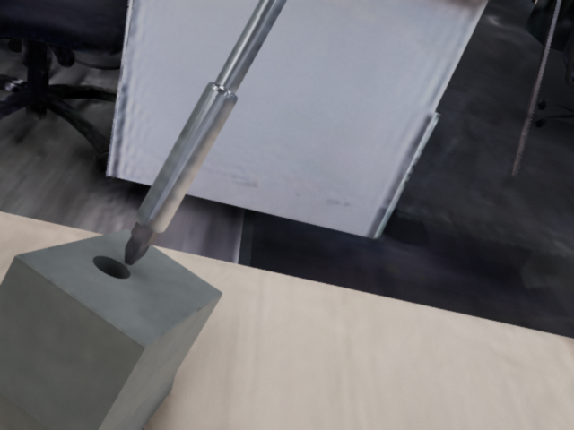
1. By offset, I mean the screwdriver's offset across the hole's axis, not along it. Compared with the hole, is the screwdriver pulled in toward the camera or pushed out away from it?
Pushed out
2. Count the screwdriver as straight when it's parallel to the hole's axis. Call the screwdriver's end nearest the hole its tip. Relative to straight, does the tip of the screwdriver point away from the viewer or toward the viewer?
toward
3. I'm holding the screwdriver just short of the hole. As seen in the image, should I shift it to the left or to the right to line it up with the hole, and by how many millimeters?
To the left, 3.7 mm
